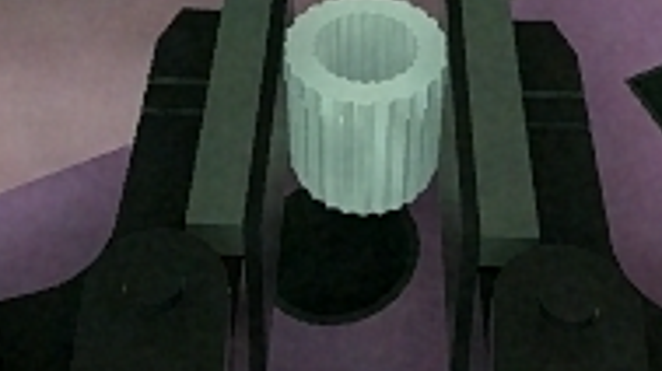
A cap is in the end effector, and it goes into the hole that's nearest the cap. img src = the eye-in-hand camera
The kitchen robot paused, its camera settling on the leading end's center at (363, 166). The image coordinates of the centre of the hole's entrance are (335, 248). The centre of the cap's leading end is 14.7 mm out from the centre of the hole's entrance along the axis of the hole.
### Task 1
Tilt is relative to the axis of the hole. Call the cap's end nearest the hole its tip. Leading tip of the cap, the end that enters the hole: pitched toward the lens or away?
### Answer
Toward the lens
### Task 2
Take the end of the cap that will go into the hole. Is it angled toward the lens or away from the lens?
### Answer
Toward the lens
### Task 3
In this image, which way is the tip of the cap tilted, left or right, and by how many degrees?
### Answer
Left, 8 degrees
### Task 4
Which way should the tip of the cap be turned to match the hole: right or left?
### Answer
Right
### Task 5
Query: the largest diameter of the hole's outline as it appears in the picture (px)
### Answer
148
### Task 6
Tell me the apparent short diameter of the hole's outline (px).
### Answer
128
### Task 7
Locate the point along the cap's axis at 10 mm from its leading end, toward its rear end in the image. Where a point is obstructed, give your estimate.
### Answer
(365, 98)
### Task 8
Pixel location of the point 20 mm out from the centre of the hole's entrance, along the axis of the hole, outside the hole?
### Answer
(312, 137)
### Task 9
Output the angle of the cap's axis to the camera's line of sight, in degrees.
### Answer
44
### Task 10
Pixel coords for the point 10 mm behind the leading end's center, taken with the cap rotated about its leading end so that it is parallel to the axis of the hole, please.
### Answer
(352, 106)
